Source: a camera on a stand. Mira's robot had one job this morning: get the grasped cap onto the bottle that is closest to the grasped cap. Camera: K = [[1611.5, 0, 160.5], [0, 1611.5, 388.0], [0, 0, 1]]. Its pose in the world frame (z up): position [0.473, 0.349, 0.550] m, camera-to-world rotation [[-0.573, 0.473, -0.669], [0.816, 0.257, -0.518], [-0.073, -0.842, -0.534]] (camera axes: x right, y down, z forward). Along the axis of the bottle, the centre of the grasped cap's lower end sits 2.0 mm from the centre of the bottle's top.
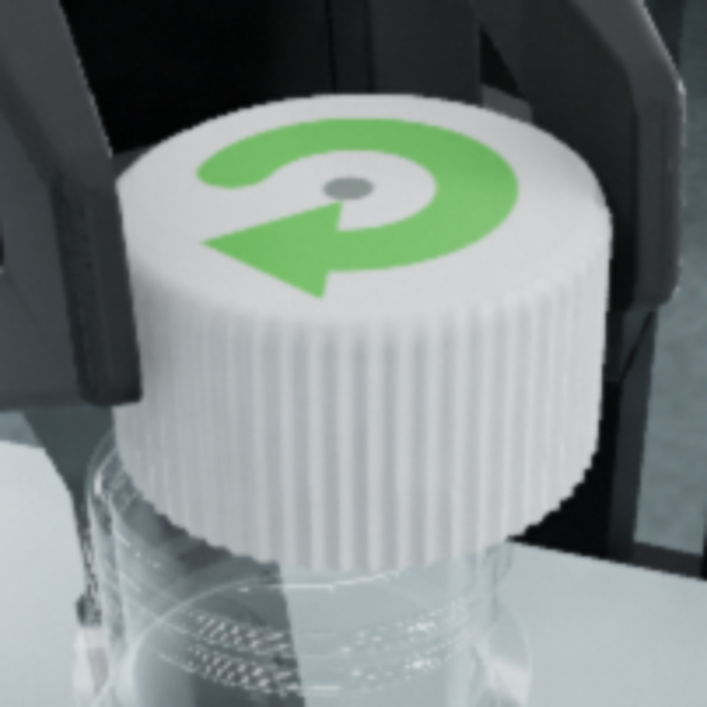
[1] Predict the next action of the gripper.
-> Shift the grasped cap 4.1 mm left and 2.1 mm to the near side. Then slide it straight on.
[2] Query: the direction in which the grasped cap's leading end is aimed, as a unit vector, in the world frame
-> [-0.03, -0.01, -1.00]
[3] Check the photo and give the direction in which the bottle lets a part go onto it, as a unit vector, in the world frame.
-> [0.00, 0.00, -1.00]
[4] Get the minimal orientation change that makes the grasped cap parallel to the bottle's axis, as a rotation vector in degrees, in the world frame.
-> [0, -1, 0]
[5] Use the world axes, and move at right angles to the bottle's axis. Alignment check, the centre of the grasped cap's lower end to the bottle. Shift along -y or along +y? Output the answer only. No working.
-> -y
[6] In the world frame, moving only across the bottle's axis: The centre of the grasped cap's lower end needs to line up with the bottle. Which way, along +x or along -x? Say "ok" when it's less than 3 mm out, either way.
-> +x
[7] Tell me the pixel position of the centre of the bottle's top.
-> (291, 461)
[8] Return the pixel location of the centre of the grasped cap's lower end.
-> (352, 418)
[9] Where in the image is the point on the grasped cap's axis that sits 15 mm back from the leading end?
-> (348, 218)
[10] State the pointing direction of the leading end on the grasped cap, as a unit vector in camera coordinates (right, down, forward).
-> [0.08, 0.83, 0.55]
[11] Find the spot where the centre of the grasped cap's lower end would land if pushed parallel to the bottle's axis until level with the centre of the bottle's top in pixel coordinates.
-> (352, 442)
